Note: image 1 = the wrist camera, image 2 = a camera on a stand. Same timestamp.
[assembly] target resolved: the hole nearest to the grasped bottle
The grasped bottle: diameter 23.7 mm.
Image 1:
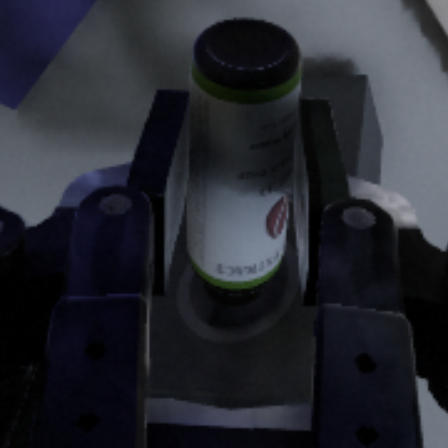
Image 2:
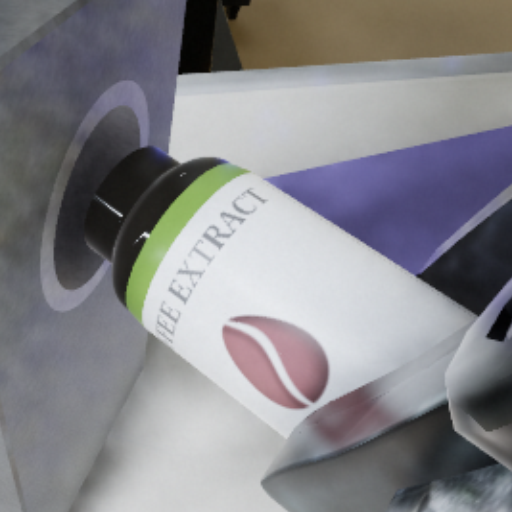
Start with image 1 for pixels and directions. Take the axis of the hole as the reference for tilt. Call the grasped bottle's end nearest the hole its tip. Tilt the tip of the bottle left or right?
Right

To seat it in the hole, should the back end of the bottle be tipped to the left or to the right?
left

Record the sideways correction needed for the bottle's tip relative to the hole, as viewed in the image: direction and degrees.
Right, 16.8°

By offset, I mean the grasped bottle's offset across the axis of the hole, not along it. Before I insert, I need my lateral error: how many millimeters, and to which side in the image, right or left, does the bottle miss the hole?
0.8 mm, left

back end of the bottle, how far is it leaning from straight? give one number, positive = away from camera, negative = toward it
-6.3°

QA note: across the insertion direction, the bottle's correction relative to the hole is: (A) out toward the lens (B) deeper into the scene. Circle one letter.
B

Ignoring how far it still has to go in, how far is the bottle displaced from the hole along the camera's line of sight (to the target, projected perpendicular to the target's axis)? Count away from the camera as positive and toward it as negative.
-1.9 mm

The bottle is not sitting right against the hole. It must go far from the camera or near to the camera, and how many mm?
Far from the camera, by 1.9 mm.
